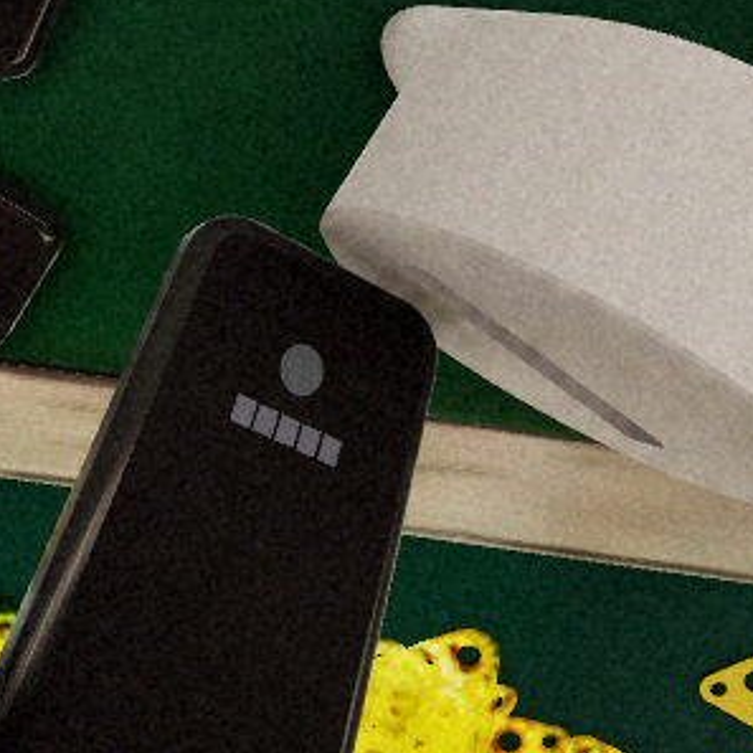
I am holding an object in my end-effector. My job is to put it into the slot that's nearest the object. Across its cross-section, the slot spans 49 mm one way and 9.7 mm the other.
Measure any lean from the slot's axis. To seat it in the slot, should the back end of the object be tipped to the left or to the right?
left
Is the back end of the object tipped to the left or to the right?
right
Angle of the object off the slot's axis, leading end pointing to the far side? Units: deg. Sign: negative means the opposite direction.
7
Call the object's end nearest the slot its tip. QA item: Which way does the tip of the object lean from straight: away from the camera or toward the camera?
The tip leans 7° away from the camera.
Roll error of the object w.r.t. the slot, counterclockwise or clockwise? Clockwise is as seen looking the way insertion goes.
Clockwise
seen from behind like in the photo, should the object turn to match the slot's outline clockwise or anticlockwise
anticlockwise
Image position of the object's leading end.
[326, 262]
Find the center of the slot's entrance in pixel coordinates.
[529, 355]
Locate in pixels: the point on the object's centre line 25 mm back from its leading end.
[278, 416]
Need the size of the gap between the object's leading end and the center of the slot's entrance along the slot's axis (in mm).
4.7
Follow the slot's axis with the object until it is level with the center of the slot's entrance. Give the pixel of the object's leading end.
[341, 239]
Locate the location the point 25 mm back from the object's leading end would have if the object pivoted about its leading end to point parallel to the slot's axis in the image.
[243, 398]
